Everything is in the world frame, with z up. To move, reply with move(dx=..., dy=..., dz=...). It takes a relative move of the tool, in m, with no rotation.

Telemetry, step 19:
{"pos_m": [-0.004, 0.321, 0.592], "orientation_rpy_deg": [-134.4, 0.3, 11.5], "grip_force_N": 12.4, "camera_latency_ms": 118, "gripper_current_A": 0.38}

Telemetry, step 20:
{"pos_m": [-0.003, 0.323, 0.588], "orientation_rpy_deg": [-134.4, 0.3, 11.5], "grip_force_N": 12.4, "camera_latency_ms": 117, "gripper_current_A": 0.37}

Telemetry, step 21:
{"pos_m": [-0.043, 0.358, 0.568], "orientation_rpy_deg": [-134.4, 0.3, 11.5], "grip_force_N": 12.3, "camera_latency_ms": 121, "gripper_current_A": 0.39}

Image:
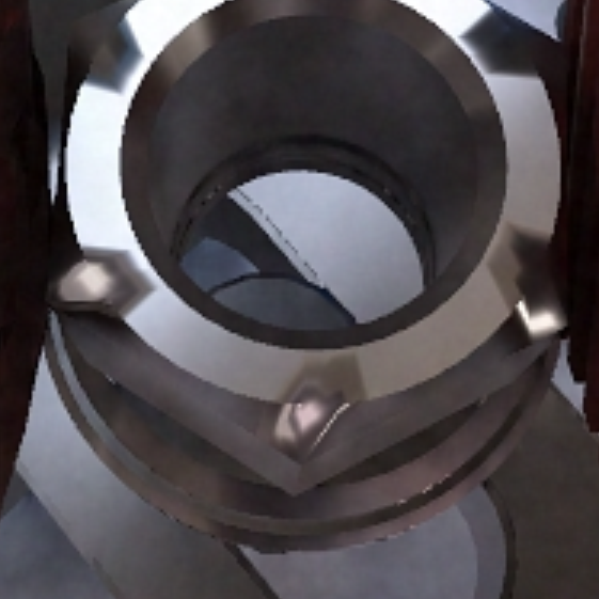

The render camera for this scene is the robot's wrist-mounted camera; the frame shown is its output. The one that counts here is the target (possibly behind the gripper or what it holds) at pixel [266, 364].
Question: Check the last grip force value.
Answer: 12.3 N
